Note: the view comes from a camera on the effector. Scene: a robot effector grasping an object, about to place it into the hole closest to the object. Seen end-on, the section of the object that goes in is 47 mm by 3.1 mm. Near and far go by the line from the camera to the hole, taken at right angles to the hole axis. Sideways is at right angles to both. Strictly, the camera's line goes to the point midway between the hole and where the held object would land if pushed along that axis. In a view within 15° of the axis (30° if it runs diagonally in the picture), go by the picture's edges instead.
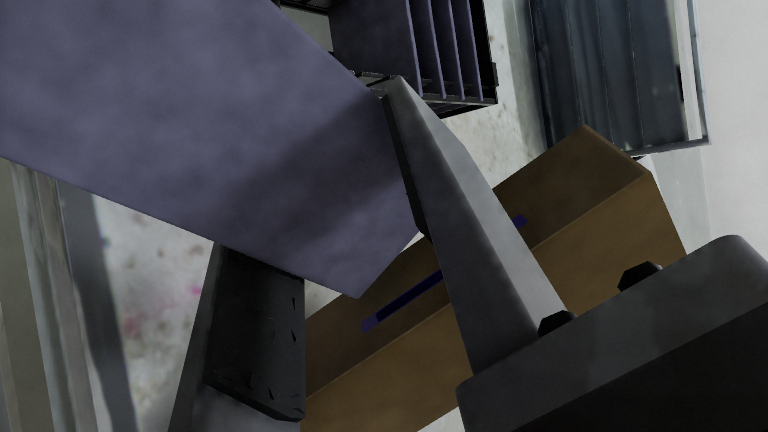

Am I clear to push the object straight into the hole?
Not yet. Tilt the object's back end 11 degrees to the right and 14 degrees further from the camera, pivoting on its leading end. Turn it 9 degrees clockwise, as seen from its back end. Move the object 0.6 mm to the left and 0.6 mm nearer to the camera. Then slide it straight in.
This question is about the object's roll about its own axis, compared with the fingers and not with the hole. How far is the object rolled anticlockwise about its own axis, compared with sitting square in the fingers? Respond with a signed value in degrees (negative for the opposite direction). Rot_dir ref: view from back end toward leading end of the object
15
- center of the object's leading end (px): [409, 238]
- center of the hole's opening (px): [440, 274]
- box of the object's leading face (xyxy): [355, 174, 468, 300]
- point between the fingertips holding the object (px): [337, 193]
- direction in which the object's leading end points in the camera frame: [0.60, 0.38, 0.71]
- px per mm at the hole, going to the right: 3.3
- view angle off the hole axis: 48 degrees
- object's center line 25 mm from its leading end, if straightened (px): [356, 180]
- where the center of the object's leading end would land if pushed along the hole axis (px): [440, 272]
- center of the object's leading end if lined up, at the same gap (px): [409, 241]
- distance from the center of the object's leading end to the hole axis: 0.9 mm
